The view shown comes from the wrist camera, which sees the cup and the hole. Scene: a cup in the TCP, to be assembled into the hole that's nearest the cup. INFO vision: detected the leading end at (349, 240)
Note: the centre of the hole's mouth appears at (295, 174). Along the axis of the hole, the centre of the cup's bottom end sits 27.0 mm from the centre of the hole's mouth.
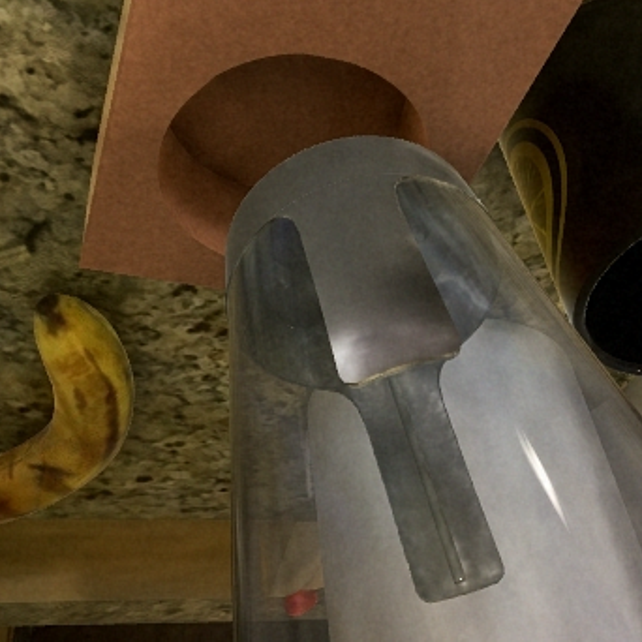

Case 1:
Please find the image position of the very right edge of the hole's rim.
(432, 153)
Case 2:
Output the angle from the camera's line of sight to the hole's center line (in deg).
40 degrees
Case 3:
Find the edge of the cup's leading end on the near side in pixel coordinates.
(335, 136)
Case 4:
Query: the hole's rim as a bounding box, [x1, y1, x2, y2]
[157, 53, 429, 268]
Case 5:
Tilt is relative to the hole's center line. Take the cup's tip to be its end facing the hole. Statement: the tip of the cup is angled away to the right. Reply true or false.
false
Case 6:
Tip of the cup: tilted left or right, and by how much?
Left by 6°
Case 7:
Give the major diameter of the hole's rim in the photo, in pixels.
273 px
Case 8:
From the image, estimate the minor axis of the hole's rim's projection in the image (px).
213 px
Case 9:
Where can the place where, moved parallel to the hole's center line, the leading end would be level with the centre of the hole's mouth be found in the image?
(338, 176)
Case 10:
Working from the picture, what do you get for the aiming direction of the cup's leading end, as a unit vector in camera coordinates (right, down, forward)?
[-0.18, -0.63, 0.75]
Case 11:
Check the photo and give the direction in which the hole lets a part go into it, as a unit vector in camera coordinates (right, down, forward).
[-0.10, -0.73, 0.68]
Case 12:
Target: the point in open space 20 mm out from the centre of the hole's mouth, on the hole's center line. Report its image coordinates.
(301, 220)
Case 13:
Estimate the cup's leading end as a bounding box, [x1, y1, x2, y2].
[226, 133, 468, 329]
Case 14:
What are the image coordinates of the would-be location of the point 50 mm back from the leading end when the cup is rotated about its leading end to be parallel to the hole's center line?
(376, 392)
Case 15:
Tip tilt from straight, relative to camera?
6° away from the camera.
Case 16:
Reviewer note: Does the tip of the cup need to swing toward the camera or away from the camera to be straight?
The tip needs to swing 6° toward the camera.
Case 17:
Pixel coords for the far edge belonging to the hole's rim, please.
(311, 266)
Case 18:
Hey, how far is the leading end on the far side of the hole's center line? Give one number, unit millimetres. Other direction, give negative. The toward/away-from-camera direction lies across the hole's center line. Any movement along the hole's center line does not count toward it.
3.3
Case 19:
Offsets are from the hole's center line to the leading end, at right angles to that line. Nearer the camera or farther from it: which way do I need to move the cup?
Nearer the camera.
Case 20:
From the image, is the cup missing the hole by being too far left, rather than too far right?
No
